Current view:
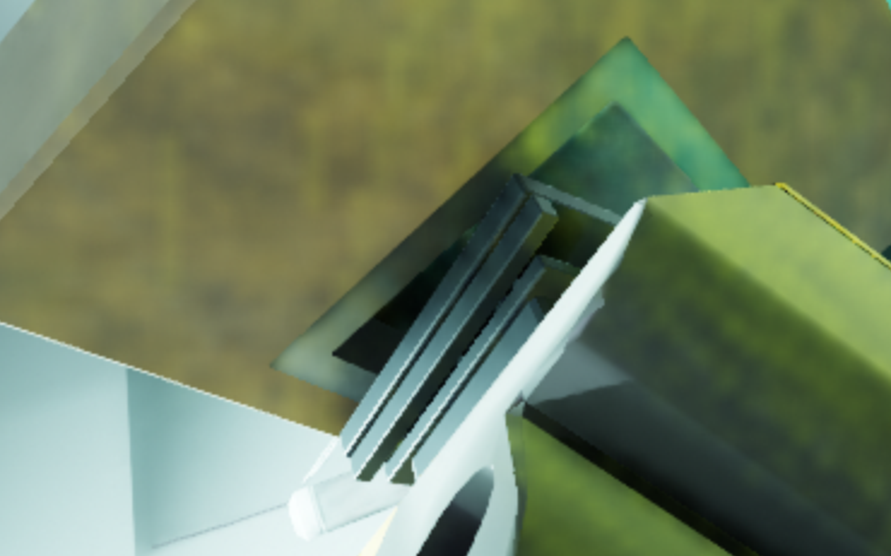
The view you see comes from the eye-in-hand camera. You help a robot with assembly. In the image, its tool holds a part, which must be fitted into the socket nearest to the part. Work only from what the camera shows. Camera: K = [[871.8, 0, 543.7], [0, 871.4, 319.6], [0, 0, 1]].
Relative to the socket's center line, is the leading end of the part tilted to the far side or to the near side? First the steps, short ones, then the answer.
Leading end at [562, 353]
10 mm back along its center line: [589, 407]
If it were straight, that would be at [592, 410]
The difference has a component of 3.9 px to the near side
At about 4.11 px/mm, that's 3.9 / 4.11 = 0.9 mm
Its rear end leans asin(0.9 / 10) = 5° that way, so its leading end points to the far side
=> Far side
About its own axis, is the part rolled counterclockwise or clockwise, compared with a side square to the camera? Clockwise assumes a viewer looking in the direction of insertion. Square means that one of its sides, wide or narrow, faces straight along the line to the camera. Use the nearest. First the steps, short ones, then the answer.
Across its leading end, its midline runs from [479, 458] to [659, 229]
Square to the camera, that would run from [418, 425] to [706, 280]
So it's rolled about 36° counterclockwise
=> Counterclockwise
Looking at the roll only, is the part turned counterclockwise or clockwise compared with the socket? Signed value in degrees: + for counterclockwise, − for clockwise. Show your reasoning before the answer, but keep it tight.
Across its leading end, its midline runs from [479, 458] to [659, 229]
Matched to the socket, that would run from [448, 448] to [687, 248]
So it's rolled about 16° counterclockwise
=> 16
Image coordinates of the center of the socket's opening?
[574, 309]
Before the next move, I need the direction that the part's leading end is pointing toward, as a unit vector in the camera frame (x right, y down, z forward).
[-0.33, -0.65, 0.68]
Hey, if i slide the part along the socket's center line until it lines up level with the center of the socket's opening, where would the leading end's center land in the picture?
[551, 331]
